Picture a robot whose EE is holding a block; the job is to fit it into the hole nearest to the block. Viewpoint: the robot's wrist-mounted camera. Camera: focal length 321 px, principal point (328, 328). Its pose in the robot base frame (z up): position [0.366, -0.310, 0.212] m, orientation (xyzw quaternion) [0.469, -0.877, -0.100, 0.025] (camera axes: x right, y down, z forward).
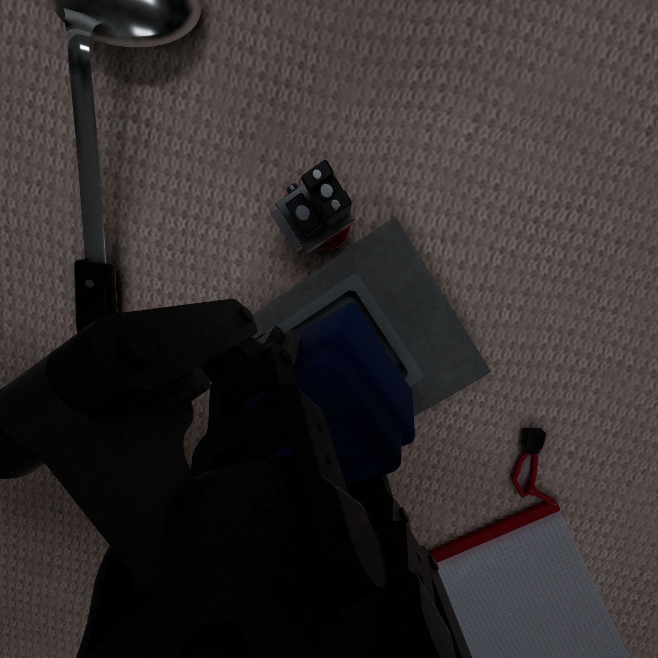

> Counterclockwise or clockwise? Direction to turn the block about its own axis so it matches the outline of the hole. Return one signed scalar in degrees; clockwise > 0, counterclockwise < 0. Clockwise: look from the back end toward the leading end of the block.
-1
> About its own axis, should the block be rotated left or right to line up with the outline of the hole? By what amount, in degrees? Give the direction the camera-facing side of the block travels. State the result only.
1 degree left
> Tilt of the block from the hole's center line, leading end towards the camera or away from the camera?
Towards
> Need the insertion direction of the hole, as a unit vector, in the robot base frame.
[0.00, 0.00, -1.00]
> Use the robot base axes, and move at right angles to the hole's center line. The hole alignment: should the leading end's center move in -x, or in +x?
+x
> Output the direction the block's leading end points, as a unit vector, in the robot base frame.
[0.07, -0.23, -0.97]
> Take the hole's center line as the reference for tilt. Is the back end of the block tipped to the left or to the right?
left
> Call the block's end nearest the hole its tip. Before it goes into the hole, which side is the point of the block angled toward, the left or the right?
It's angled toward the right.
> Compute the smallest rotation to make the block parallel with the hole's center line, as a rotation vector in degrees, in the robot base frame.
[13, 4, 0]
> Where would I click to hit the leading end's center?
(335, 372)
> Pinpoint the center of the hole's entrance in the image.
(336, 361)
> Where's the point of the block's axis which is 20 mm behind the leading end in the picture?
(328, 393)
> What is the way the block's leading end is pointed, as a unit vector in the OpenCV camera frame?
[0.20, -0.38, 0.91]
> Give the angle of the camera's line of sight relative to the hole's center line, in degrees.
17
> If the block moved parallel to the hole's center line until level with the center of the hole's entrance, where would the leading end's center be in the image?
(336, 363)
